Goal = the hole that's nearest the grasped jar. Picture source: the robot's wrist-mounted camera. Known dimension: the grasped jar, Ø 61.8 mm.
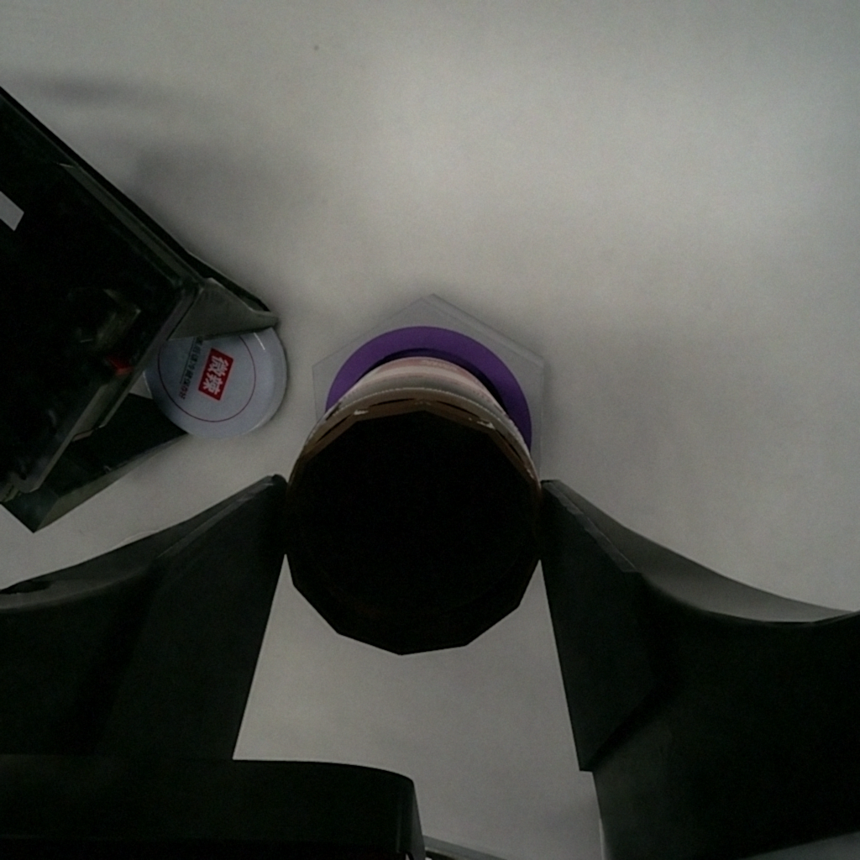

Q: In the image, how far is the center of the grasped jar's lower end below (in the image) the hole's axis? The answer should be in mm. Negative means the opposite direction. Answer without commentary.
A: -0.4
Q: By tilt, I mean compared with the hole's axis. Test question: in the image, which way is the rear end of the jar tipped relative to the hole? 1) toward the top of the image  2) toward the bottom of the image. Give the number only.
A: 1
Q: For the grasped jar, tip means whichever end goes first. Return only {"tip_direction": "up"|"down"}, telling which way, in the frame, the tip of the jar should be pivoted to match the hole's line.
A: {"tip_direction": "up"}
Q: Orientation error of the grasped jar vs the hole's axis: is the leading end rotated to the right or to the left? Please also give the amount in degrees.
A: left, 11°
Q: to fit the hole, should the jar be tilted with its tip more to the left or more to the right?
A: right
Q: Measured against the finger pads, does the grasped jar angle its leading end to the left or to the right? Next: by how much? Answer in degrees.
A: left, 1°
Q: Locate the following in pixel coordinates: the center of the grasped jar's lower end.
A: (419, 440)
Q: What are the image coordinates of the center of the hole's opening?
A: (424, 432)
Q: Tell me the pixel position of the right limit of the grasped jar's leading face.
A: (498, 442)
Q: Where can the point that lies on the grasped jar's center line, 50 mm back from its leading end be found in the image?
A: (416, 476)
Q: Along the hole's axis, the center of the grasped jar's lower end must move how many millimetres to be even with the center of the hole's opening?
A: 11.8 mm
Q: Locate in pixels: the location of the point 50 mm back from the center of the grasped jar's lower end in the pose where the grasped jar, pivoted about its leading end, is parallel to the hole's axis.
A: (383, 491)
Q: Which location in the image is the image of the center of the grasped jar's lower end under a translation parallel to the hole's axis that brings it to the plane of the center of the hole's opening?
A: (426, 431)
